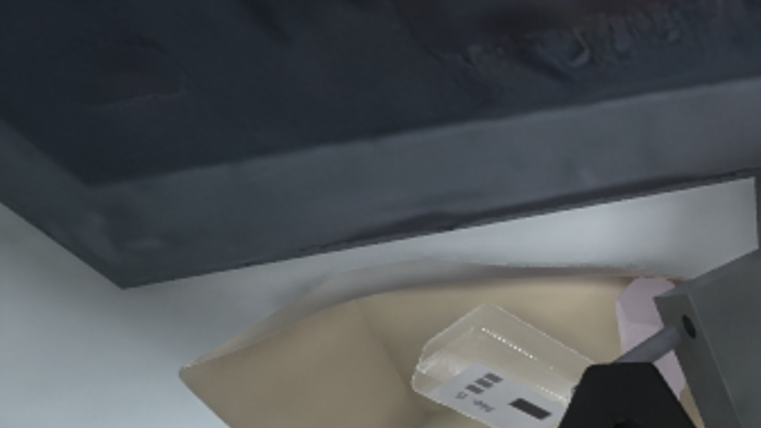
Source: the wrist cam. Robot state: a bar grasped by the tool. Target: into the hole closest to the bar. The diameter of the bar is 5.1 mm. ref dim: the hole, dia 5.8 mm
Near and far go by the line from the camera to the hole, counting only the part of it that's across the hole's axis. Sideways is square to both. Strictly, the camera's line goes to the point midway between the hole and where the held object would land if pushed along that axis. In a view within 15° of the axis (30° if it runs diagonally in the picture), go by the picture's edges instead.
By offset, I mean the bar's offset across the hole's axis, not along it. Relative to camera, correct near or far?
Near
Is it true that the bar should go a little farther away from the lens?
No
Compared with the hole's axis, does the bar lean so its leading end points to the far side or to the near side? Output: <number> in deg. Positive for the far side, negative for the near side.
7
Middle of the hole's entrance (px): (689, 326)
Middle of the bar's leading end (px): (675, 334)
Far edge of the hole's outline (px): (685, 328)
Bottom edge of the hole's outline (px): (695, 338)
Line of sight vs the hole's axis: 69°
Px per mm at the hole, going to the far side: 1.6
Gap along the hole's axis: 2.1 mm
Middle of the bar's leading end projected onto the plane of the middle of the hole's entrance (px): (683, 330)
